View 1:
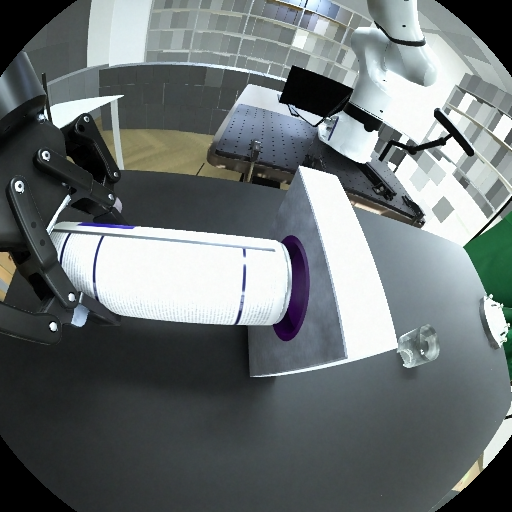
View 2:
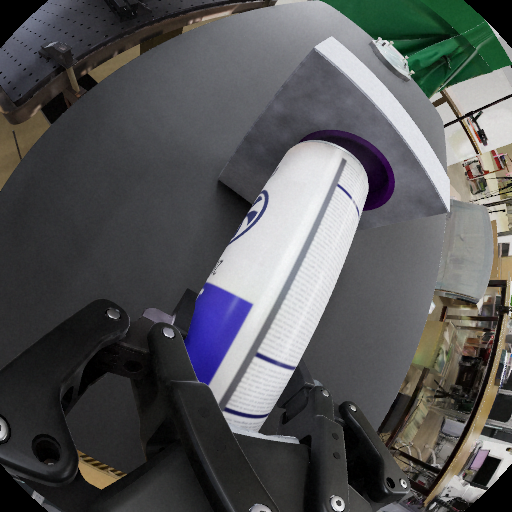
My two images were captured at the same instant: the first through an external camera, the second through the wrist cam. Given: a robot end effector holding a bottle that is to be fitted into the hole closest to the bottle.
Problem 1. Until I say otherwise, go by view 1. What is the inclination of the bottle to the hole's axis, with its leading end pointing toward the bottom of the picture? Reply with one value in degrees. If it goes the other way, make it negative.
0
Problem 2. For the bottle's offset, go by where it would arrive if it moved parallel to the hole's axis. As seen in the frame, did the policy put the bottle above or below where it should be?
Above
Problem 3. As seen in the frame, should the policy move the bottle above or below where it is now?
Below
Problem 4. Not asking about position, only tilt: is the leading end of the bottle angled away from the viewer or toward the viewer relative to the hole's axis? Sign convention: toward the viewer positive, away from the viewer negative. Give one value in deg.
-1
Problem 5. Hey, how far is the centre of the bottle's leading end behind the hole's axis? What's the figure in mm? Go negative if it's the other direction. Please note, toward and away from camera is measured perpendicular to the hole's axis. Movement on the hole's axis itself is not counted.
10
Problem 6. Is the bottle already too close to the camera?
No
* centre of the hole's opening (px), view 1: [284, 288]
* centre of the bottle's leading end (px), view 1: [275, 282]
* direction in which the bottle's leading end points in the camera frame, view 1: [0.96, 0.09, 0.25]
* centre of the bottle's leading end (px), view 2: [326, 174]
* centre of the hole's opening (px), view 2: [342, 175]
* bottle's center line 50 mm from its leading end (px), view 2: [297, 234]
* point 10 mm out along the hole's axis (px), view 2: [337, 185]
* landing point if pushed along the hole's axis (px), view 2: [327, 171]
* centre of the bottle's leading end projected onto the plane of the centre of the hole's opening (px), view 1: [279, 283]
